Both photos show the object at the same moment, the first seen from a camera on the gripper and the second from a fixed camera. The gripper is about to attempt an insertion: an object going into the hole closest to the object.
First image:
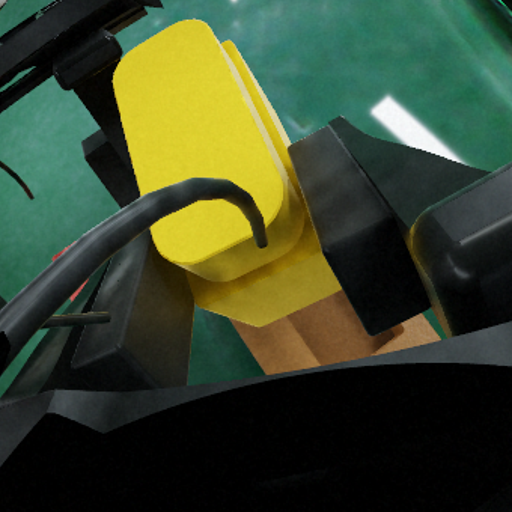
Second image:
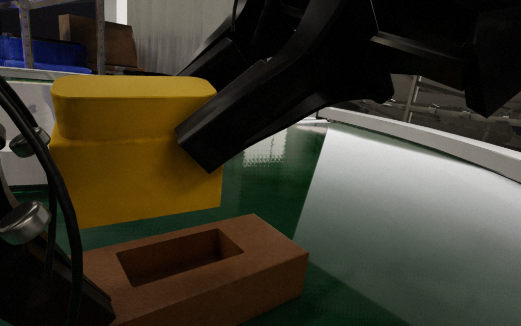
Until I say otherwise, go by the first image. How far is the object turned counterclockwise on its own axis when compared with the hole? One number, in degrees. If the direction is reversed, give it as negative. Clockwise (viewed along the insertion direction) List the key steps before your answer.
Across its bottom, its midline runs from [221, 233] to [312, 187]
Matched to the hole, that would run from [225, 242] to [307, 178]
So it's rolled about 12° clockwise
=> -12
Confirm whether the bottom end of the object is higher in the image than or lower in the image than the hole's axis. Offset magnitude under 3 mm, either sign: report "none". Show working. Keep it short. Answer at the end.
Bottom at [266, 211], hole at [319, 286]
Gap along the axis ≈ 39.8 mm
Pushed straight in, it lands at [274, 247]
Its miss has a component of 41.3 px up in the image
Scale that way ≈ 2.61 px/mm
Offset = 41.3 / 2.61 = 15.8 mm
=> Higher
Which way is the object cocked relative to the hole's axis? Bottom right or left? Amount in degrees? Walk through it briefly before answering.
Bottom at [266, 211]
50 mm back along its center line: [192, 132]
If it were straight, that would be at [246, 126]
The difference has a component of 55.3 px left
At about 4.75 px/mm, that's 55.3 / 4.75 = 11.6 mm
Its back end leans asin(11.6 / 50) = 13° that way, so its bottom points right
=> 13° right
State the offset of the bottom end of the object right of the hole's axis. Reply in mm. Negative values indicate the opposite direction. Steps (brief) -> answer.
Bottom at [266, 211], hole at [319, 286]
Gap along the axis ≈ 39.8 mm
Pushed straight in, it lands at [274, 247]
Its miss has a component of 43.4 px left
Scale that way ≈ 2.68 px/mm
Offset = 43.4 / 2.68 = 16.2 mm
=> -16.2
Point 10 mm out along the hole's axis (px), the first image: [320, 281]
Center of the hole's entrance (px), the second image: [183, 252]
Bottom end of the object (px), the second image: [147, 197]
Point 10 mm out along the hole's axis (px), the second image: [183, 237]
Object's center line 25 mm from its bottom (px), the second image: [144, 151]
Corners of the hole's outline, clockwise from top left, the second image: [115, 252], [218, 228], [245, 252], [132, 288]
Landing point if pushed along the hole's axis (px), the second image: [146, 268]
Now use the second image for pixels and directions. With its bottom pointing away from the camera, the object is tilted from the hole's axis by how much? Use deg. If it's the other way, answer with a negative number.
13
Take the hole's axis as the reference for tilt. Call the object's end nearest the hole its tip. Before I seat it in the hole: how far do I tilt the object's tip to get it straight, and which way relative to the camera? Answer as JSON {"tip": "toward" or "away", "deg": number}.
{"tip": "toward", "deg": 13}
